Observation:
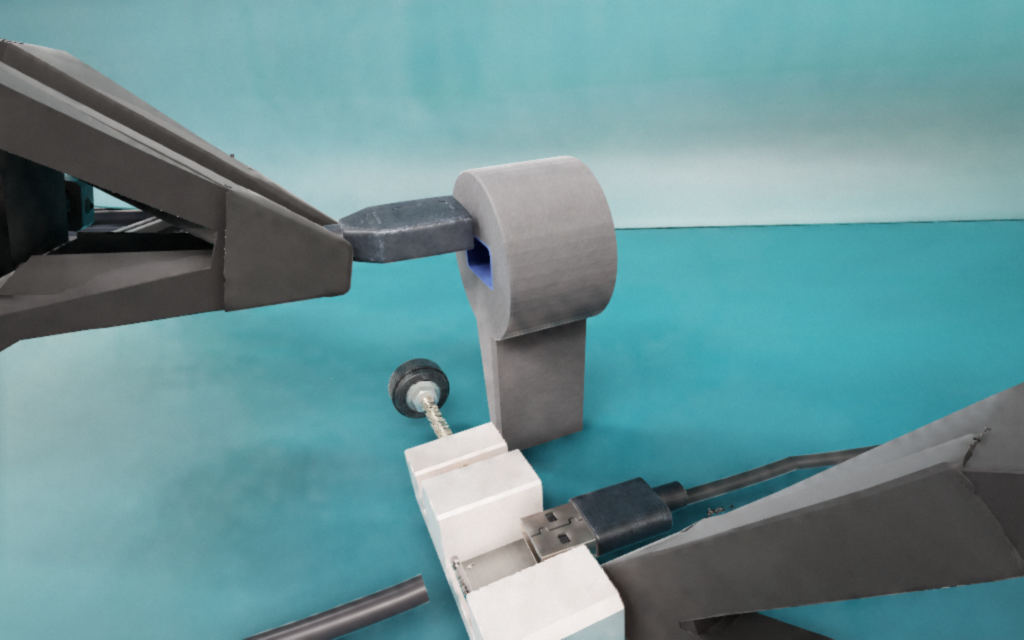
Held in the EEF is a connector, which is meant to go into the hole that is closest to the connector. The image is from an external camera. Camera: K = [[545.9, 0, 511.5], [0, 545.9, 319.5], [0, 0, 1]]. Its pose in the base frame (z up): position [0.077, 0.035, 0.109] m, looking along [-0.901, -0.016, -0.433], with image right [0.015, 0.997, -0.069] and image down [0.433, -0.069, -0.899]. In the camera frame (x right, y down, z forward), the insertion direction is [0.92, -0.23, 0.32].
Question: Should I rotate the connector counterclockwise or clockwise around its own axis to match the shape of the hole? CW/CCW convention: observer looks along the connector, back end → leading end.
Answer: counterclockwise
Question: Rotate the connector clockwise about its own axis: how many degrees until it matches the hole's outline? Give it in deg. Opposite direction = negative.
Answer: -7
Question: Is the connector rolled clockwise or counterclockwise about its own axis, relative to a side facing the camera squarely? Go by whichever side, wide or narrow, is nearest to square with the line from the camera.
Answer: clockwise
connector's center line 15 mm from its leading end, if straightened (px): [407, 231]
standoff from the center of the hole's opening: 1.5 mm
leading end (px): [464, 221]
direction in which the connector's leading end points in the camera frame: [0.92, -0.21, 0.33]
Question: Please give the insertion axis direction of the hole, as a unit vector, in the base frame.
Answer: [-0.37, 0.93, 0.00]
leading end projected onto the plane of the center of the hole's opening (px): [469, 220]
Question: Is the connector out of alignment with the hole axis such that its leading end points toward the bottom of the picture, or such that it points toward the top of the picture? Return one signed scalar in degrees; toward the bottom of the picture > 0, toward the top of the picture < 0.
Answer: 1
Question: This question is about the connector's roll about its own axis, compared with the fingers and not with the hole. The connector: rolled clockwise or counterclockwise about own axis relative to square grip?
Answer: clockwise
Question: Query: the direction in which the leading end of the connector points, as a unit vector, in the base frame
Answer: [-0.38, 0.93, -0.02]
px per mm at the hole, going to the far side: 1.1
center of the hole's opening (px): [477, 257]
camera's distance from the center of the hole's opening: 14.4 cm
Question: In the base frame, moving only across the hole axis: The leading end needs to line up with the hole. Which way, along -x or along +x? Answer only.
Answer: +x
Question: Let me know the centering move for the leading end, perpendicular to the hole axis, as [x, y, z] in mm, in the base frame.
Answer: [3.6, 1.4, -9.2]
